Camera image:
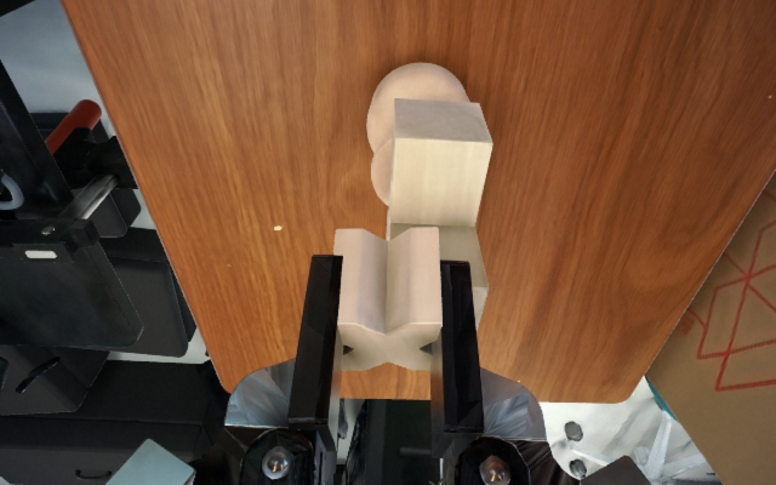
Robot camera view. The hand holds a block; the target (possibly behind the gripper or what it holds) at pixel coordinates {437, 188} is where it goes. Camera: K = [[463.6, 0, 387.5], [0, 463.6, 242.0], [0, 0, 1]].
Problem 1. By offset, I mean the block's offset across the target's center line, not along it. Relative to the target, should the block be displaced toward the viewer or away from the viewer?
Away from the viewer

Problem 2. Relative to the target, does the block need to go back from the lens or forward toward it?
Back from the lens, 5.7 mm.

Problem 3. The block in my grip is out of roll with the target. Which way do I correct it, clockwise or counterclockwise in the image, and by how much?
Clockwise, by 6°.

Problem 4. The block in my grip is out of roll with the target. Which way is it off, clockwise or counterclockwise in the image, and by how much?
Counterclockwise, by 6°.

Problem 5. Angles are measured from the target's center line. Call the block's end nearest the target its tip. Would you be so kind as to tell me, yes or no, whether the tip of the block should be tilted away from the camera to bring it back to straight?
Yes

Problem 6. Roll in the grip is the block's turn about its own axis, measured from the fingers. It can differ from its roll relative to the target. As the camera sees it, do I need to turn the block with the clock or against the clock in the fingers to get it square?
with

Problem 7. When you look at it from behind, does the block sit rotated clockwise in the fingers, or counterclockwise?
counterclockwise

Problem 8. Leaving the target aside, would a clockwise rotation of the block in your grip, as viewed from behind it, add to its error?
No

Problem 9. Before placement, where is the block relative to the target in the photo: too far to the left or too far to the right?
It's too far to the left.

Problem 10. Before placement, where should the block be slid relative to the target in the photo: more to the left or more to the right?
It should be slid more to the right.
